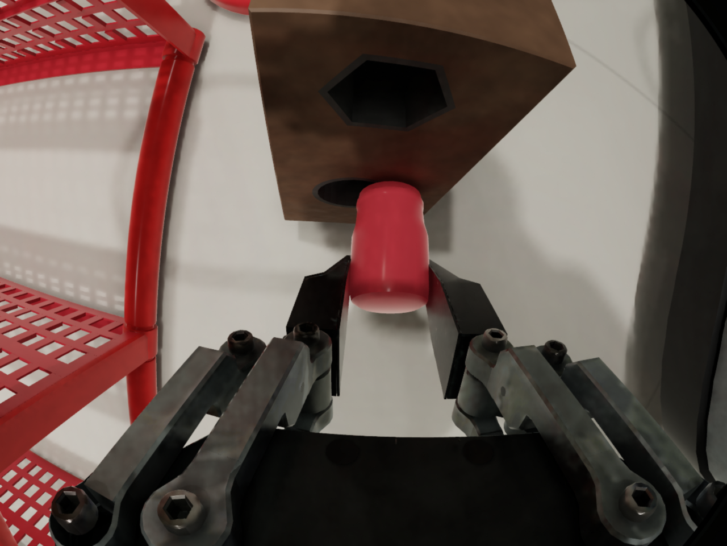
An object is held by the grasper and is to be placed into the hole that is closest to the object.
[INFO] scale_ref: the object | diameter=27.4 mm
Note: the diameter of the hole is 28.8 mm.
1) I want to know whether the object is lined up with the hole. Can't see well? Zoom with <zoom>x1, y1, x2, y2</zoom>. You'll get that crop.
<zoom>260, 110, 490, 340</zoom>
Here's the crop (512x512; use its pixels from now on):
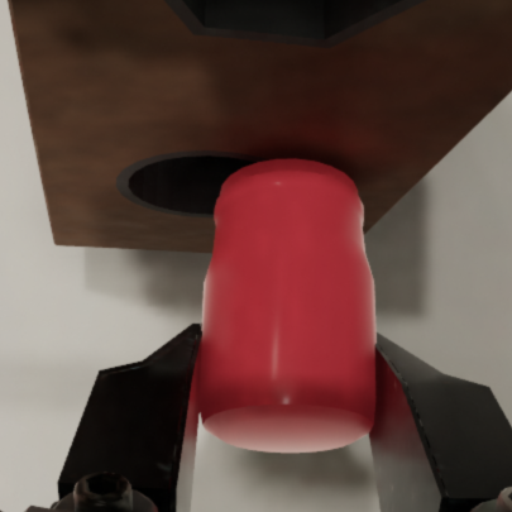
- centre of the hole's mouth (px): (209, 187)
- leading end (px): (289, 196)
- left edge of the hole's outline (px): (128, 187)
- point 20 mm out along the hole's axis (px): (206, 296)
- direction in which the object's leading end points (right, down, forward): [0.03, -0.94, 0.33]
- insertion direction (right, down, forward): [0.02, -0.99, 0.15]
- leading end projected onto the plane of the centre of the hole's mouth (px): (288, 178)
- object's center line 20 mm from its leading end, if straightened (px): (288, 310)
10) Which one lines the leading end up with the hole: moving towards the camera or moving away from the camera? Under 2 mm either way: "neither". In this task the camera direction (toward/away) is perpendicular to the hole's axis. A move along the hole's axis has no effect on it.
away
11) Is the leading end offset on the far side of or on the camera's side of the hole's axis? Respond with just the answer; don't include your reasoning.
camera's side
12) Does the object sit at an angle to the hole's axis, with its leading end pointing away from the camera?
yes
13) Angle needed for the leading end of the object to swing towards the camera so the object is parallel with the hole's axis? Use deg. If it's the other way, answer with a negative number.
10.4
